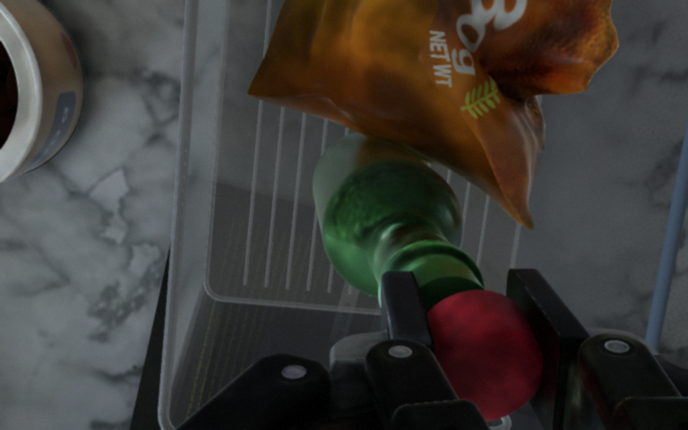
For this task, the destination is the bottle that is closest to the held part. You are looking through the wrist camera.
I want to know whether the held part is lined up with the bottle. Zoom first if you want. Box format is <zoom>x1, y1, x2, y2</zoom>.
<zoom>330, 220, 540, 430</zoom>
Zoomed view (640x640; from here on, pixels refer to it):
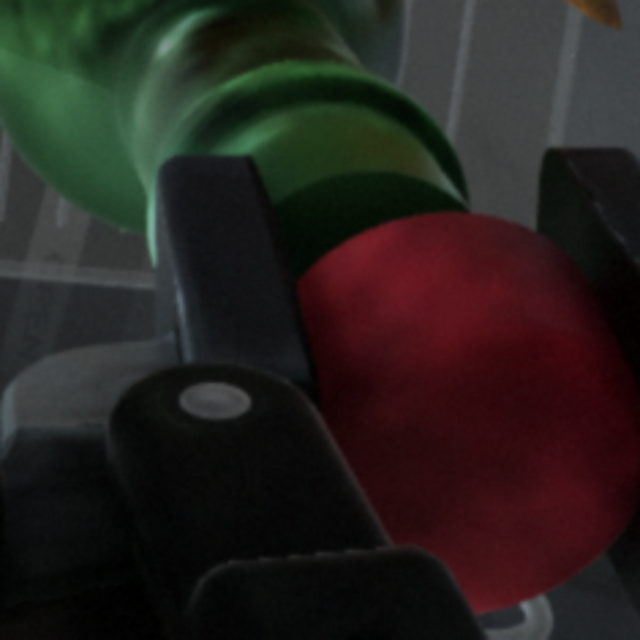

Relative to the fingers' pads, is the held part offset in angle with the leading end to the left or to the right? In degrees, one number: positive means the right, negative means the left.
-1.1

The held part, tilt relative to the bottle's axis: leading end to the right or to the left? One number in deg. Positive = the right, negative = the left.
1.0

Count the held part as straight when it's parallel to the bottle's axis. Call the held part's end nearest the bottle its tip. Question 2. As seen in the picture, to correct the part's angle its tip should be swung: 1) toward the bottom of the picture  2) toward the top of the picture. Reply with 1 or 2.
1

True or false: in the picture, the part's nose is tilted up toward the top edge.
True

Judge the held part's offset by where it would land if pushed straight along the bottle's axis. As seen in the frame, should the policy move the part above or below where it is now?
Above

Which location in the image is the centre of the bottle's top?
(363, 312)

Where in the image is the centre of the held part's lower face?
(430, 355)

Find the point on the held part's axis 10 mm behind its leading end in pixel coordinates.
(462, 445)

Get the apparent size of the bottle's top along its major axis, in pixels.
296

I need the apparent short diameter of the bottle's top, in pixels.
272

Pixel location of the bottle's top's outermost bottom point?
(359, 451)

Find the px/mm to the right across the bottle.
13.7

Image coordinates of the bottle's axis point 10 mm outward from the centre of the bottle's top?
(396, 365)

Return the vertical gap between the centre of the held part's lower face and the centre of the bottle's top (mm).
4.7

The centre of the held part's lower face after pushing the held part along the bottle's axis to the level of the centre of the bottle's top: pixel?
(414, 331)

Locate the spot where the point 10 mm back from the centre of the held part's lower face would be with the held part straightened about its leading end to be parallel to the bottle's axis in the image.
(467, 413)
